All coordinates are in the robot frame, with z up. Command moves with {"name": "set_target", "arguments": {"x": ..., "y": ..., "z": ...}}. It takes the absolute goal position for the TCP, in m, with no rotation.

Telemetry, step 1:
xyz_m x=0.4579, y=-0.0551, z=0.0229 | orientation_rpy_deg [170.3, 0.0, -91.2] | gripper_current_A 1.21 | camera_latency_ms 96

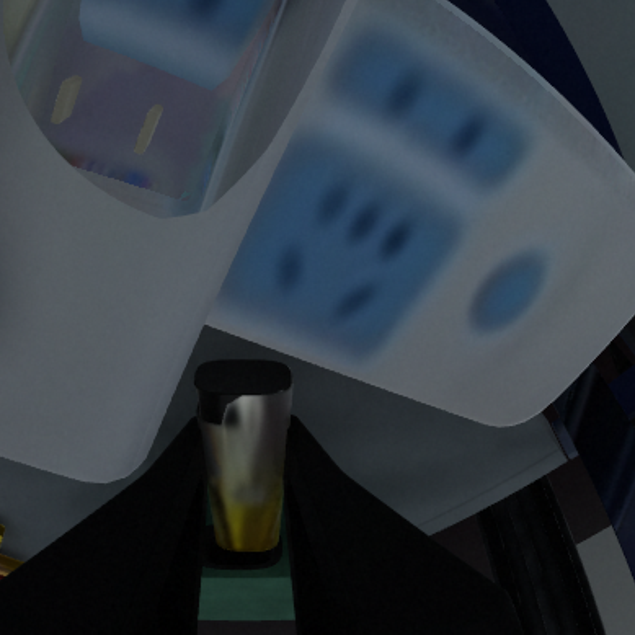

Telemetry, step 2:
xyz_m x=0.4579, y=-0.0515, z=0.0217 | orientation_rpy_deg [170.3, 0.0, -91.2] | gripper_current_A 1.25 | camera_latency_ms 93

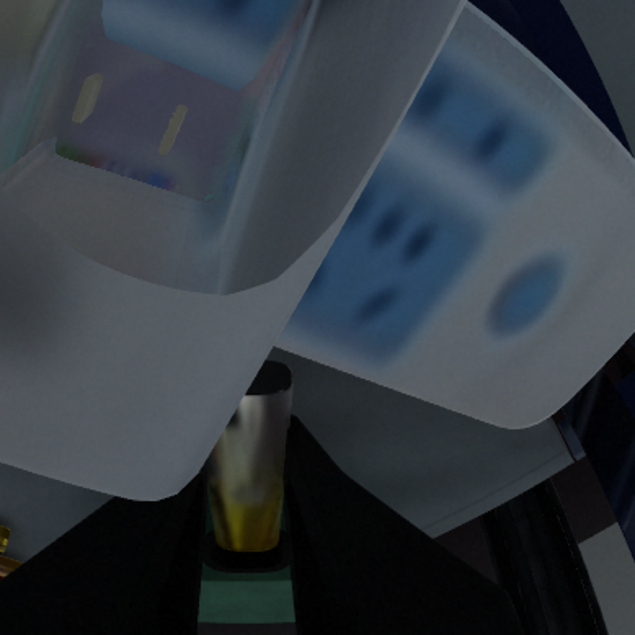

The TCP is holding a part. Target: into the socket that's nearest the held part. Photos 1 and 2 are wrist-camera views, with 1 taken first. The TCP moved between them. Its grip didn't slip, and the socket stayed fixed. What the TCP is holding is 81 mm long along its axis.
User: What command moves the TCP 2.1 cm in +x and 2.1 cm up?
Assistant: {"name": "set_target", "arguments": {"x": 0.4789, "y": -0.0515, "z": 0.0427}}
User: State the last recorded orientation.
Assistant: [170.3, 0.0, -91.2]
